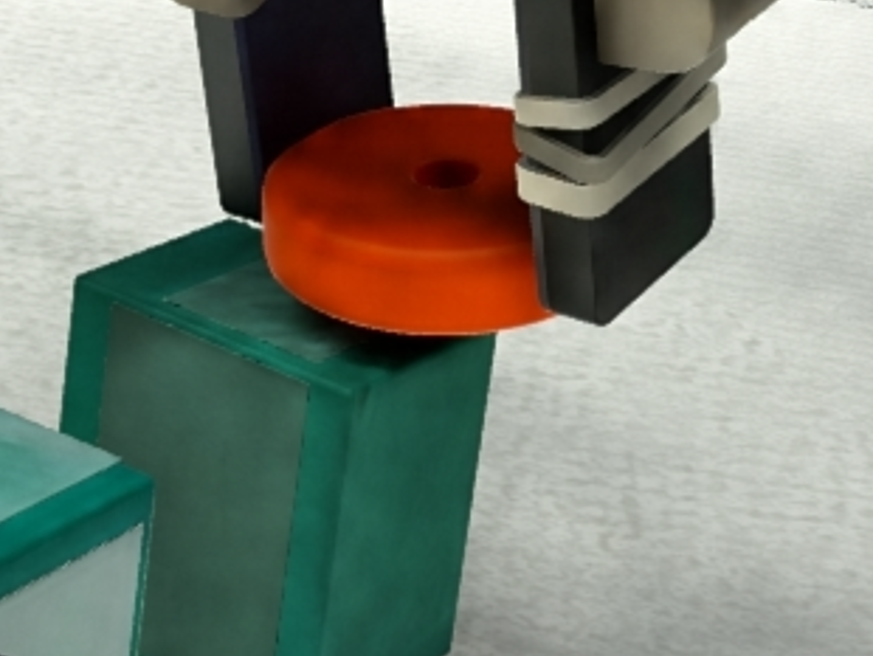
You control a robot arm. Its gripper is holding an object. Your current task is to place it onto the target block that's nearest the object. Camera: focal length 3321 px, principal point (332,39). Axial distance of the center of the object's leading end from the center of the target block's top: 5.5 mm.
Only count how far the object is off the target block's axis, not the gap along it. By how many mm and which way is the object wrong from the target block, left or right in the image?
15 mm right
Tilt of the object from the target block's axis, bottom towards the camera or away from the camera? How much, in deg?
5° away
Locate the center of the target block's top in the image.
(289,289)
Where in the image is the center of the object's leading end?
(446,256)
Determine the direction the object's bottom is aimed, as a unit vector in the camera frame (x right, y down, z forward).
[0.02, 0.92, 0.39]
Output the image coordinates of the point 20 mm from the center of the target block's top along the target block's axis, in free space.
(312,102)
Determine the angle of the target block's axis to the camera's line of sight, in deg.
67
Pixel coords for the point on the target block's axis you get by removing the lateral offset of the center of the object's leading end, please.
(295,238)
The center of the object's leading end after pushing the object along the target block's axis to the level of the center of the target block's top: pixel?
(439,306)
